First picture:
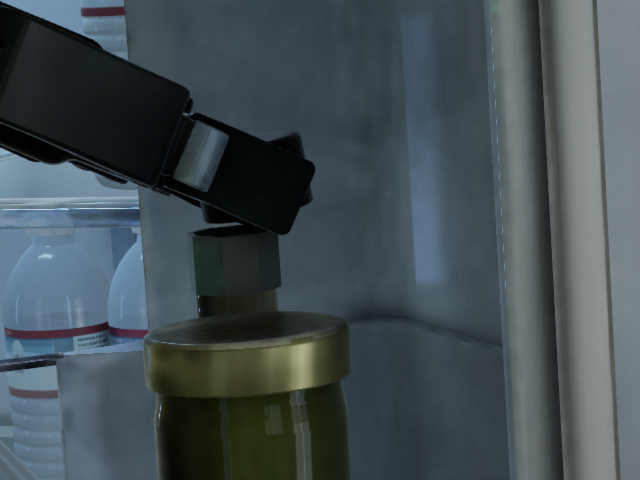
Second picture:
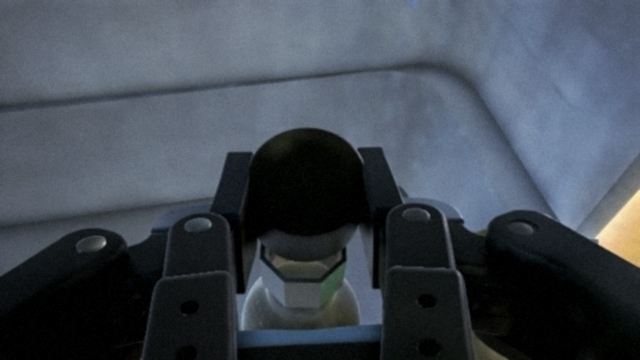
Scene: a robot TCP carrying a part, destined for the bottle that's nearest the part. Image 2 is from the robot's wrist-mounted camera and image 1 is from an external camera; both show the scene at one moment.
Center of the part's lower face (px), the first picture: (258, 211)
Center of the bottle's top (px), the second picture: (303, 243)
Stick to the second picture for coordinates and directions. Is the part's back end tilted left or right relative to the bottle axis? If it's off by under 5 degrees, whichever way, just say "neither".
neither
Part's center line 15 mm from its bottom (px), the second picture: (306, 185)
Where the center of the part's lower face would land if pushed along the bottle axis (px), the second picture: (305, 219)
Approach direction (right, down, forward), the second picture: [-0.03, 0.60, 0.80]
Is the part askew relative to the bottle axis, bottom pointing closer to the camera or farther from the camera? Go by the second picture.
Farther
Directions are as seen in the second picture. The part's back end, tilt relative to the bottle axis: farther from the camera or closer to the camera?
Closer
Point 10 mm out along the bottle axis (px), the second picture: (303, 224)
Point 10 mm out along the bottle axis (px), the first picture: (229, 194)
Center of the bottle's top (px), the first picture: (231, 230)
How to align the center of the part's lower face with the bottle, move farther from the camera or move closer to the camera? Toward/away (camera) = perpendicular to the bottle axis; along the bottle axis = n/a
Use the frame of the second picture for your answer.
Closer
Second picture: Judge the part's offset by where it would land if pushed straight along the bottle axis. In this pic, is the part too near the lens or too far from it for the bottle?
Too far
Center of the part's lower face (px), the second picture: (305, 210)
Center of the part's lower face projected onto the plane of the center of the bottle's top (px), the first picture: (259, 228)
